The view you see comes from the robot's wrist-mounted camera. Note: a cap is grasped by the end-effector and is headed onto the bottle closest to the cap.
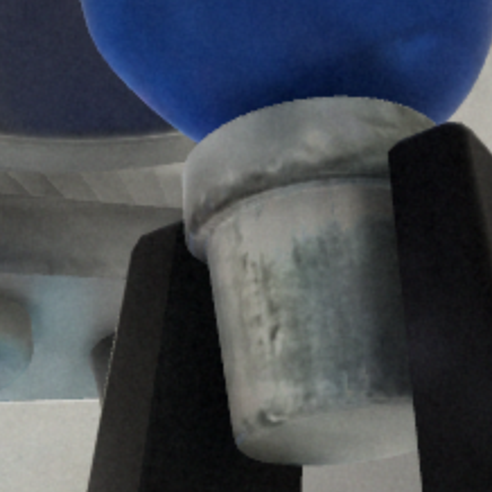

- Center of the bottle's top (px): [341, 139]
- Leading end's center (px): [314, 164]
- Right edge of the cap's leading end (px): [446, 140]
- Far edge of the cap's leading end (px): [334, 217]
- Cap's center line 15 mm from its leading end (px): [336, 320]
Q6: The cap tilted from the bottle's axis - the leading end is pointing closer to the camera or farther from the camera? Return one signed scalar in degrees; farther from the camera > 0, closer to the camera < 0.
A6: -1
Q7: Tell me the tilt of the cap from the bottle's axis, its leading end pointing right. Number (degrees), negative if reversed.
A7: 9
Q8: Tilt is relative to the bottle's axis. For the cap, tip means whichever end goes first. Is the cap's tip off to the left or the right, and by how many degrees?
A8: The right, 9°
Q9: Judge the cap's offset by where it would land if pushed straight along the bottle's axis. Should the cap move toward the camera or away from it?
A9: away
